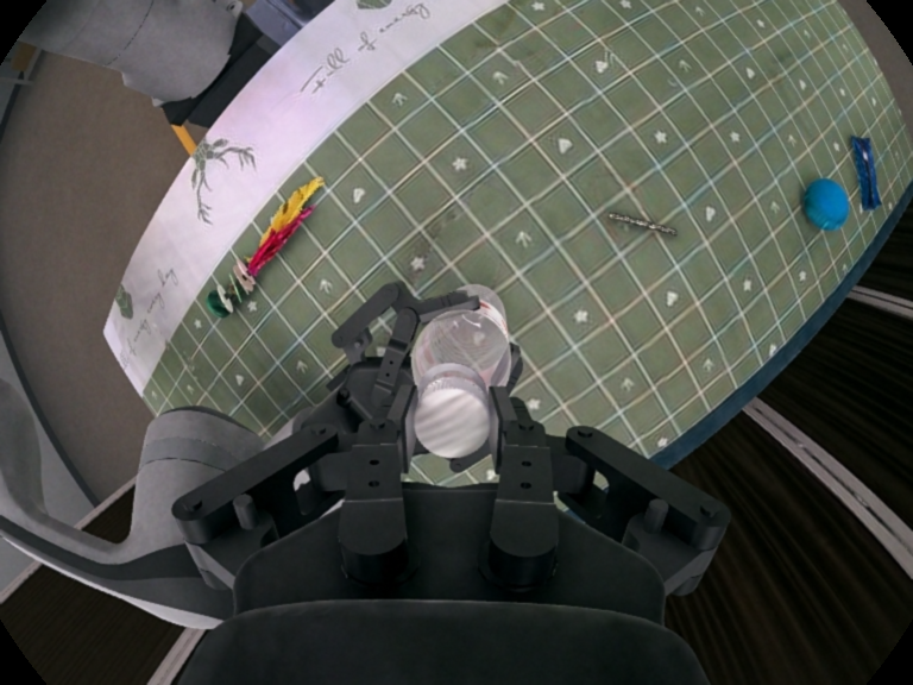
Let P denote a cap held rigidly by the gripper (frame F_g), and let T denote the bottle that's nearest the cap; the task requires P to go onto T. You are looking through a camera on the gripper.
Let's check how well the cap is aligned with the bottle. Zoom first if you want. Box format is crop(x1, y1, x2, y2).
crop(380, 310, 530, 460)
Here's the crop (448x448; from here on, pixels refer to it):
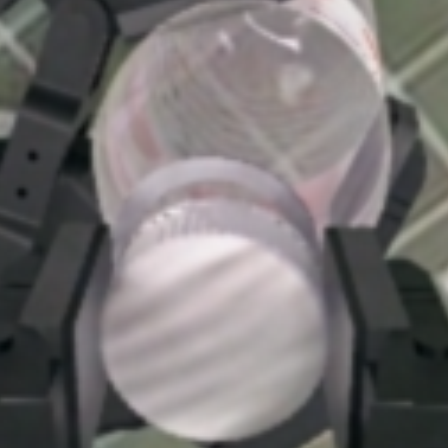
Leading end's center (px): (216, 299)
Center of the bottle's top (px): (214, 256)
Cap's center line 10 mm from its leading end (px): (215, 325)
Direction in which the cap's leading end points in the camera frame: [0.01, -0.19, 0.98]
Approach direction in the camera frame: [0.10, -0.27, 0.96]
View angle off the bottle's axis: 25 degrees
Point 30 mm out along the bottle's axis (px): (190, 346)
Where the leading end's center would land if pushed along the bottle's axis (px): (226, 258)
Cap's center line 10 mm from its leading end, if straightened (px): (209, 330)

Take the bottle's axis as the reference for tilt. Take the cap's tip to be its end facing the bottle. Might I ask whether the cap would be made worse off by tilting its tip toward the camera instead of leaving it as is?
No
